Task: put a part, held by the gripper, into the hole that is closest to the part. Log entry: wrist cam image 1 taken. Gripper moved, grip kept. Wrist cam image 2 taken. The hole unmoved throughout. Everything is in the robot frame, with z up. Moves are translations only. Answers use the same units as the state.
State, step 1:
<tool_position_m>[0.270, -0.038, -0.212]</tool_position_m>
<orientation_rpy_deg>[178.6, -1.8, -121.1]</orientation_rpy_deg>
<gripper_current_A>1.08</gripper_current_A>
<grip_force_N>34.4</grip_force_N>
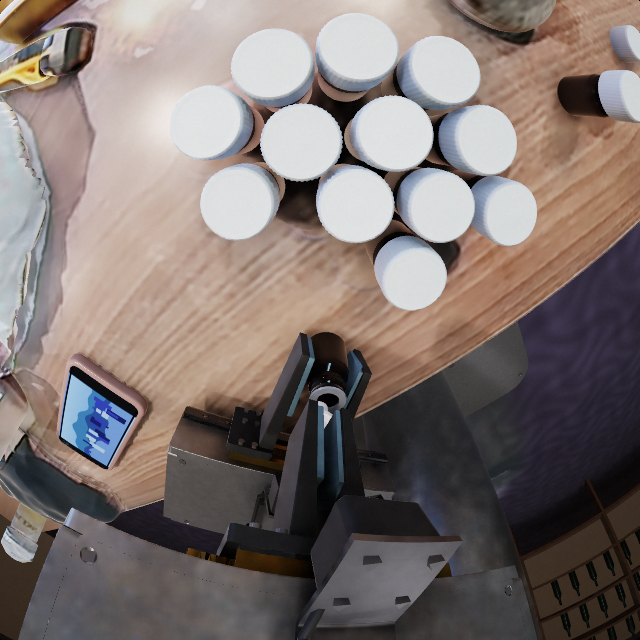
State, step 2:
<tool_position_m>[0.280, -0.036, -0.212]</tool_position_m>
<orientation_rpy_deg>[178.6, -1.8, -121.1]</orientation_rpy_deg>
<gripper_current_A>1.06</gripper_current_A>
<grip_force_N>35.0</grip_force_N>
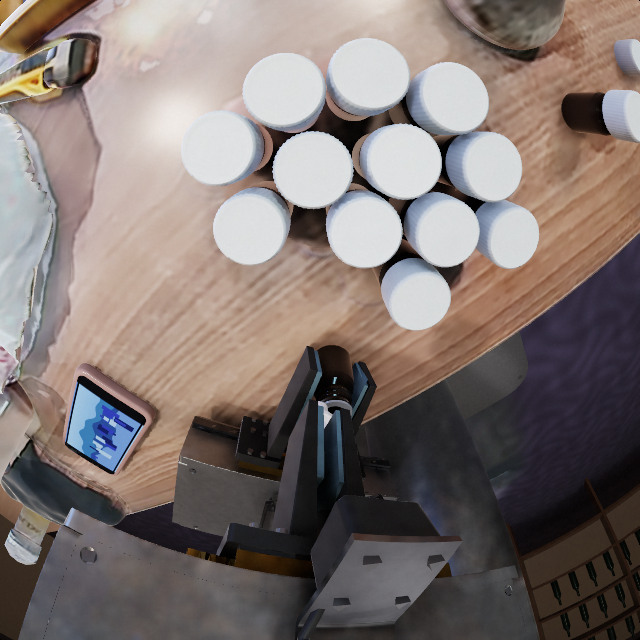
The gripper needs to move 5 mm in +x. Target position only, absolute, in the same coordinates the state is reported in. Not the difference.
[0.285, -0.036, -0.212]
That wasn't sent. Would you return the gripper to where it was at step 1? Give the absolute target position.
[0.270, -0.038, -0.212]
